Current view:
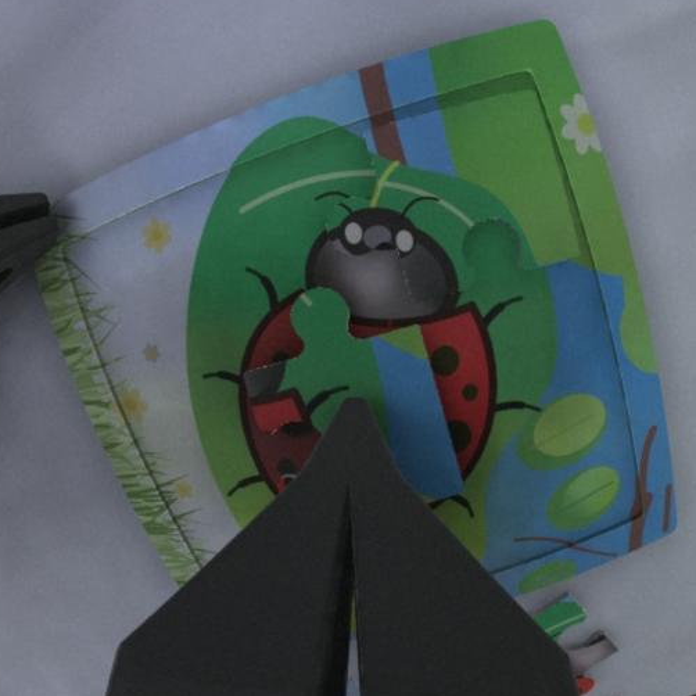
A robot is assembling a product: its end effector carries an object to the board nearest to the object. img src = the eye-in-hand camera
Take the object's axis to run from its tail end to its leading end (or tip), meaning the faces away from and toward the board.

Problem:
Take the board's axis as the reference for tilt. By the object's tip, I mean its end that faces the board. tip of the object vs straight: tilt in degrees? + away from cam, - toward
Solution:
+12°
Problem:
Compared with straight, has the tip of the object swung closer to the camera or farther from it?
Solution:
farther
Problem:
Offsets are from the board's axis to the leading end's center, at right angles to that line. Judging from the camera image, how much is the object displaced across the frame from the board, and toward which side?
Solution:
1 mm toward the left
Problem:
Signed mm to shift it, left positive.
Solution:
-1 mm
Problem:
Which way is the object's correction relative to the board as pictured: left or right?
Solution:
Right
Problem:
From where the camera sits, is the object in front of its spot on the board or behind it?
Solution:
behind
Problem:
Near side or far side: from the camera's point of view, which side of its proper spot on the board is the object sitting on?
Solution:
Far side
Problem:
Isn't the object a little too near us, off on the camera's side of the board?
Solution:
No
